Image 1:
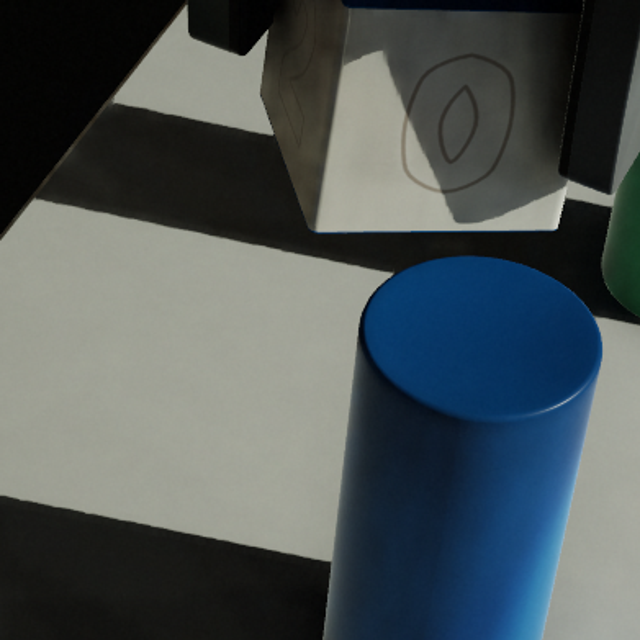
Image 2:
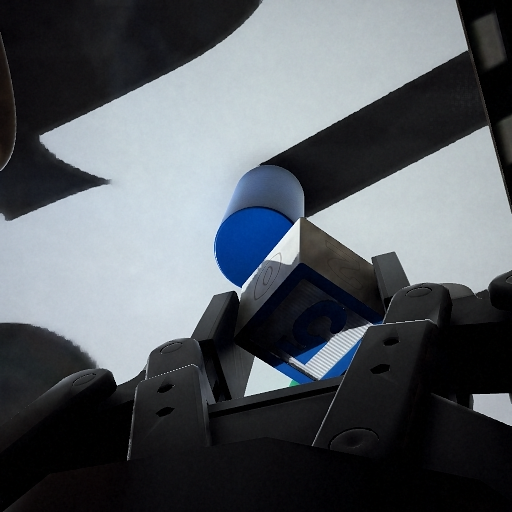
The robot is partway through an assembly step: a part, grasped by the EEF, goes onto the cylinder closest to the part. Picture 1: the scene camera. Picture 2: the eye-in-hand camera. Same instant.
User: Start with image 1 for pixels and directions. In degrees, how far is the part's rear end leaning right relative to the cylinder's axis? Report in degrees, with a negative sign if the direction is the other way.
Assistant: 3
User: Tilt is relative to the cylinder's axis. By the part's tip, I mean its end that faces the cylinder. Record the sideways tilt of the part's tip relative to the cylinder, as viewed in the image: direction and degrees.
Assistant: Left, 3°
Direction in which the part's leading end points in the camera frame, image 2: [0.06, -0.44, 0.90]
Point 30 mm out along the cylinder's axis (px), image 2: [251, 288]
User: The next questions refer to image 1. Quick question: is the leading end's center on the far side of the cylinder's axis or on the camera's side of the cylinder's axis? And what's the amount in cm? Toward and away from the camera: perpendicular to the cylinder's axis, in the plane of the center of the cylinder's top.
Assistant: 1.19 cm to the far side
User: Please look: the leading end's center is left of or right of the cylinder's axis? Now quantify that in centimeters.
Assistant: 1.16 cm left
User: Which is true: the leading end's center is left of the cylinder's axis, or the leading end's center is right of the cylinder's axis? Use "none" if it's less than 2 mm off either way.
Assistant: Left
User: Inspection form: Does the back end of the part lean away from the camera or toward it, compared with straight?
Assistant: The back end leans 4° away from the camera.
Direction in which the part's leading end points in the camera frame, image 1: [-0.20, 0.75, 0.63]
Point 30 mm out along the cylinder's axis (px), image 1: [511, 133]
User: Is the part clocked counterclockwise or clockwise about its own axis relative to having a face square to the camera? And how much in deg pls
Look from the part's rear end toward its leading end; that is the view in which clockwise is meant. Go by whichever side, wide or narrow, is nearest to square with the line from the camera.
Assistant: 18 degrees counterclockwise
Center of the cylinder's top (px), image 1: [482, 332]
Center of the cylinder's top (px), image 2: [258, 250]
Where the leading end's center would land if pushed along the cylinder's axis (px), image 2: [308, 260]
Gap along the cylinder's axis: 1.51 cm
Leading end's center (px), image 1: [406, 159]
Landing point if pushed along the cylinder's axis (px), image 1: [395, 256]
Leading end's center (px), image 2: [309, 278]
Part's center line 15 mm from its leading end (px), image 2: [310, 303]
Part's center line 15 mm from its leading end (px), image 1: [424, 51]
